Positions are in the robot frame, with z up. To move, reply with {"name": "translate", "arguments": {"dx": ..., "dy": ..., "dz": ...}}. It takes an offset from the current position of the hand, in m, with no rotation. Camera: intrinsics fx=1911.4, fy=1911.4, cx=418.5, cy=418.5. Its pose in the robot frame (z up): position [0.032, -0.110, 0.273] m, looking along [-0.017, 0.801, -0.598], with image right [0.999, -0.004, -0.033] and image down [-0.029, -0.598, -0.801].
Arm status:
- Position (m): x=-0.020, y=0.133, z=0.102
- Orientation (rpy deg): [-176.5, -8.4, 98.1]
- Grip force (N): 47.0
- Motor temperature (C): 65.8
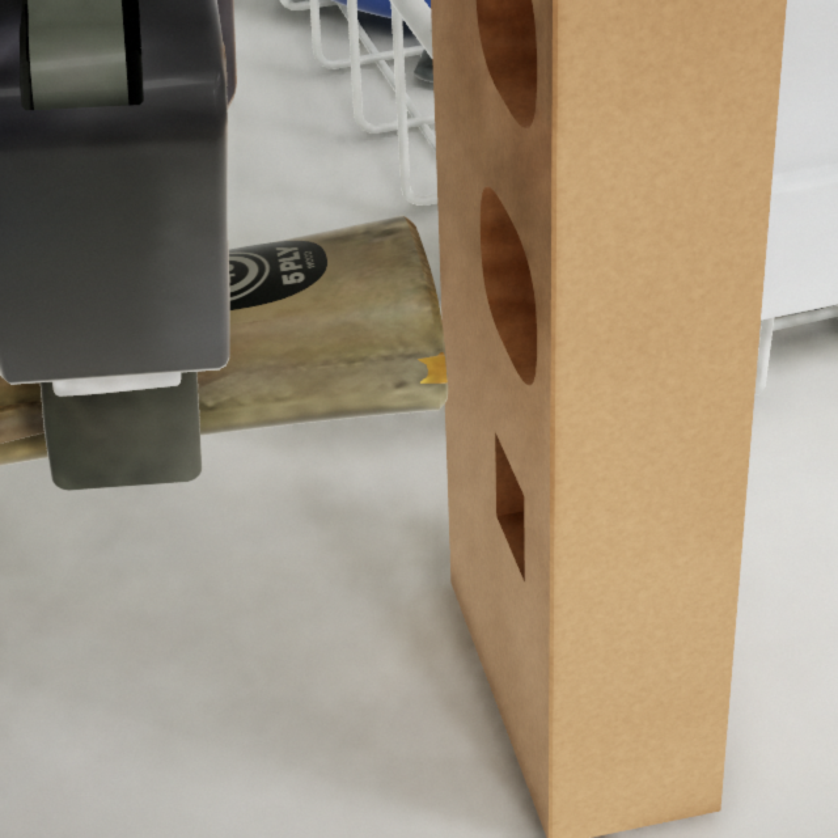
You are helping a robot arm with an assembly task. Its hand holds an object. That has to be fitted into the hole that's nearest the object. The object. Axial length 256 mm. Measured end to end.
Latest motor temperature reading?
65.8 C
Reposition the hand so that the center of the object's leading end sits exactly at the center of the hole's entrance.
{"name": "translate", "arguments": {"dx": 0.012, "dy": 0.007, "dz": 0.000}}
